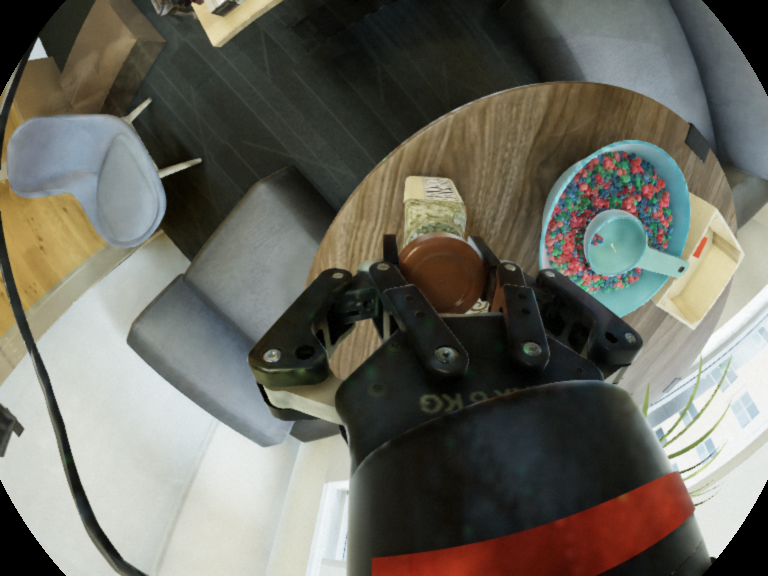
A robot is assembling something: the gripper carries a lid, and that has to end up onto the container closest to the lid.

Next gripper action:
Tilt the lid's tail end 7° left and 11° to the far side, pivoting on its leading end. Then slide it straight on.
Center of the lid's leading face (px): (437, 274)
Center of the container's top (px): (435, 249)
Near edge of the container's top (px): (431, 221)
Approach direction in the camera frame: [0.08, -0.57, 0.82]
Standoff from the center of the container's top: 2.91 cm
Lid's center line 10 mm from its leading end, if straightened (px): (439, 285)
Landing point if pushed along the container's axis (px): (434, 248)
